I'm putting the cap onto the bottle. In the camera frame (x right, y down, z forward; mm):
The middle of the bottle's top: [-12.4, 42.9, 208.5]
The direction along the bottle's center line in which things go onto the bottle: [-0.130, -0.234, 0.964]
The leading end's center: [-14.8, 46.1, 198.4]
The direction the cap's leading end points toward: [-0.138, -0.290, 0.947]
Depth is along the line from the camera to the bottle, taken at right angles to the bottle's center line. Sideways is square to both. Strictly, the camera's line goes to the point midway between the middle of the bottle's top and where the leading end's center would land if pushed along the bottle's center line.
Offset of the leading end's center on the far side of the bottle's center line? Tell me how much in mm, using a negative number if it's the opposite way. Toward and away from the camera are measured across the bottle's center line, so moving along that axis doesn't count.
0.3

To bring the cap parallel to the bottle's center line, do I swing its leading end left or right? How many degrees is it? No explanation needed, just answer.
0.0°

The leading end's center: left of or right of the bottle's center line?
Left

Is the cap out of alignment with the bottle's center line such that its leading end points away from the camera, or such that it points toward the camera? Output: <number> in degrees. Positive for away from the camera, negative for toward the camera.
-3.4
